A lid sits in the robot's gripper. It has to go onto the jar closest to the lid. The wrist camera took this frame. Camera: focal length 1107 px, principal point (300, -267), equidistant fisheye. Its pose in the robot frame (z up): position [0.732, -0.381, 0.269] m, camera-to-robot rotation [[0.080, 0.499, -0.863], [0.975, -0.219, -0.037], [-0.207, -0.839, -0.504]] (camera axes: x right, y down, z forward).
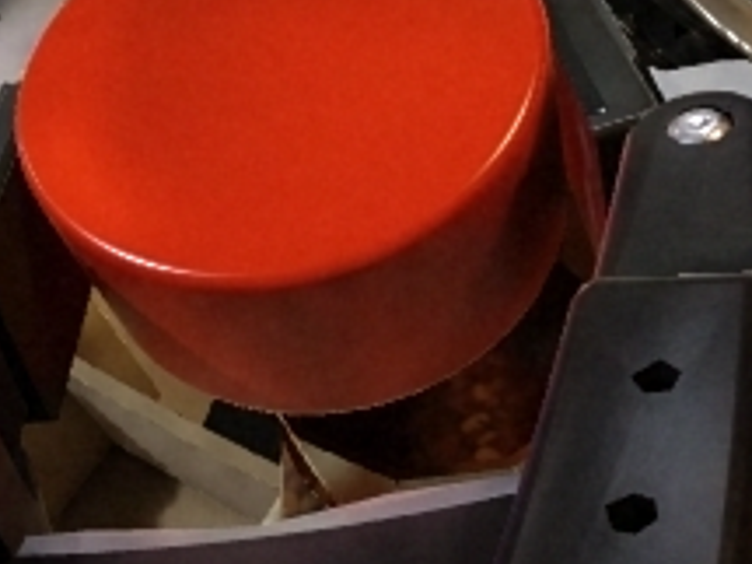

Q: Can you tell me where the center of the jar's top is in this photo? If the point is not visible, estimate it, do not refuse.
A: (441, 295)

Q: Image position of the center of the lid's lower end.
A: (328, 211)

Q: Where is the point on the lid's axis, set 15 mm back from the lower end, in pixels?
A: (300, 136)

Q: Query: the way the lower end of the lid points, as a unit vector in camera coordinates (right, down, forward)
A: [0.22, 0.83, 0.51]

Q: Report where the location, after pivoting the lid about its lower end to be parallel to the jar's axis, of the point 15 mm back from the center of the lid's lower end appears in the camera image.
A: (301, 135)

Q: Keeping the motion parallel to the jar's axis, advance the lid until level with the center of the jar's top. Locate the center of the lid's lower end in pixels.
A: (347, 264)

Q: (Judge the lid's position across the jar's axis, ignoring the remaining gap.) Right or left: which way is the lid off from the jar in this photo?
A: It's off to the left.

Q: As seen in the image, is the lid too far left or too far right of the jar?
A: Too far left

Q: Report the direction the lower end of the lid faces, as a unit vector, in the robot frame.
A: [0.00, 0.01, -1.00]

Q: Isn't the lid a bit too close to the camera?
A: No

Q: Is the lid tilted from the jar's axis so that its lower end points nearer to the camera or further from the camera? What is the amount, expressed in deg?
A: 0 degrees

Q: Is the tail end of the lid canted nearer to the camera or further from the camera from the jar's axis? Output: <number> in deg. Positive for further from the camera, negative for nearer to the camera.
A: 0

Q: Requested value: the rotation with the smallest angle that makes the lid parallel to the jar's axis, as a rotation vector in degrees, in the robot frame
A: [-1, 0, 0]

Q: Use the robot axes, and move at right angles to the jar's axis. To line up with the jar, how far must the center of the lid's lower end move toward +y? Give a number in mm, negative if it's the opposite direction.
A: 10.8

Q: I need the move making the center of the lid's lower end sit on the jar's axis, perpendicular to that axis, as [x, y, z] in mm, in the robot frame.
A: [7.2, 10.8, 0.0]
